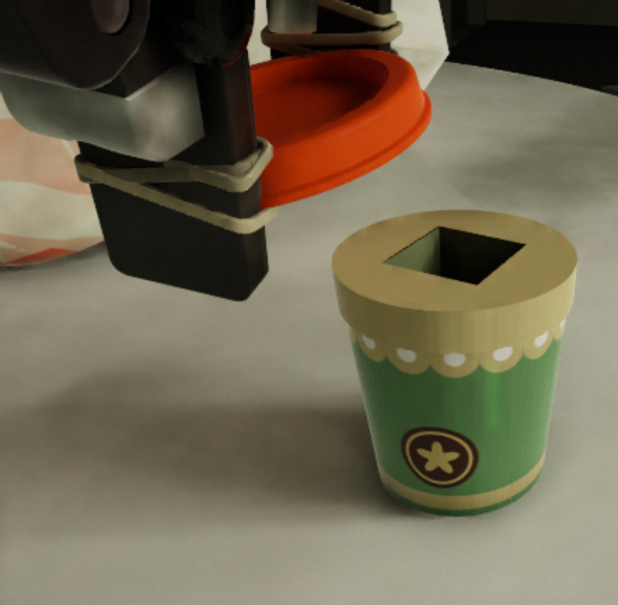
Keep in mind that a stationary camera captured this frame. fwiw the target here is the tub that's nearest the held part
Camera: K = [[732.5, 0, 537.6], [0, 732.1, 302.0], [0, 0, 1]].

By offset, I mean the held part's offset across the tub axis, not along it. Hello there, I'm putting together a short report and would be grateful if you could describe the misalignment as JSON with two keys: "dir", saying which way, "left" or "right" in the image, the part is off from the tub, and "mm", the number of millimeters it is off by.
{"dir": "left", "mm": 28.8}

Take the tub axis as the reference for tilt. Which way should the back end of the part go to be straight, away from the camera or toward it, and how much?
Away from the camera, 6 degrees.

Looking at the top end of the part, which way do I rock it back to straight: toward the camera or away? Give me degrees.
Away from the camera, 6°

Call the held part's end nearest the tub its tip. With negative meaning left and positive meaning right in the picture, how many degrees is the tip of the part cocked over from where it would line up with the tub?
12°
